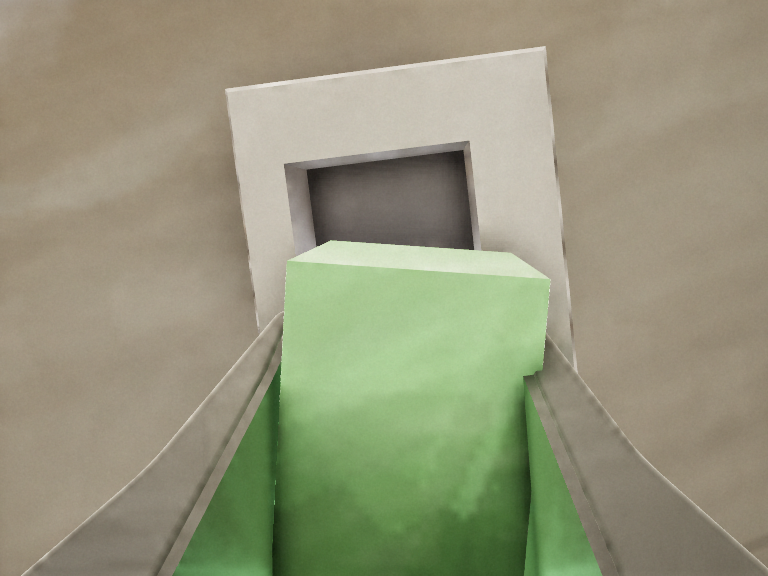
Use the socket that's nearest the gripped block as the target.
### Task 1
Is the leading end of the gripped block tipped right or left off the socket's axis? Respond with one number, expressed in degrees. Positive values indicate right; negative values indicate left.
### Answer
0

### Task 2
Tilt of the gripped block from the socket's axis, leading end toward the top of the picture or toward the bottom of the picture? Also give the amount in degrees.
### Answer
0 deg

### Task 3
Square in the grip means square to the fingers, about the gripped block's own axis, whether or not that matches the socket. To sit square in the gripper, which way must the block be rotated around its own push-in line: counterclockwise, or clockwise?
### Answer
It must be rotated counterclockwise, by 6 degrees.

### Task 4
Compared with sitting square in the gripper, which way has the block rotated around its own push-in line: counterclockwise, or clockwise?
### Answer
It has rotated clockwise, by 6 degrees.

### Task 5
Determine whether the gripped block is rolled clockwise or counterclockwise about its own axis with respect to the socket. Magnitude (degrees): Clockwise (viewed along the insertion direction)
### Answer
11 deg clockwise

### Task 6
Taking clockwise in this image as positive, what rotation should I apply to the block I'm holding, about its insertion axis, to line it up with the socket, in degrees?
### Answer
-11°

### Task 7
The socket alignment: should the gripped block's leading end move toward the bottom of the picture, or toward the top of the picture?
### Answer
Up

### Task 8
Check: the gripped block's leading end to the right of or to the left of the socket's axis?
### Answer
Right

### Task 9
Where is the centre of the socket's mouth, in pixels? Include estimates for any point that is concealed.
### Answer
(392, 287)

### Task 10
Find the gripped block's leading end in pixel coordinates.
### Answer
(411, 378)

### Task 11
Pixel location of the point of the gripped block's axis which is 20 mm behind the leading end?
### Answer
(408, 415)

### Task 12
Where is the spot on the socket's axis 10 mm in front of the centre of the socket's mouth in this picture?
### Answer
(388, 295)

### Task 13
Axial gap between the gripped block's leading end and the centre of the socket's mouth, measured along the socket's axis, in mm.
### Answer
Hard to tell when looking along the axis: roughly 0 to 8 mm. A side view would help.

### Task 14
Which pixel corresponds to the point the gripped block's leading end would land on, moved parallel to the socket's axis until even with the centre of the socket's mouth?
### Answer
(411, 373)

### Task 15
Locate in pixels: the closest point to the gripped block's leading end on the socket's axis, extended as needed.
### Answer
(390, 290)

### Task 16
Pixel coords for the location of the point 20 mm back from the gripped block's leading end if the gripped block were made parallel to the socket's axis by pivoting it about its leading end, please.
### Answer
(407, 414)
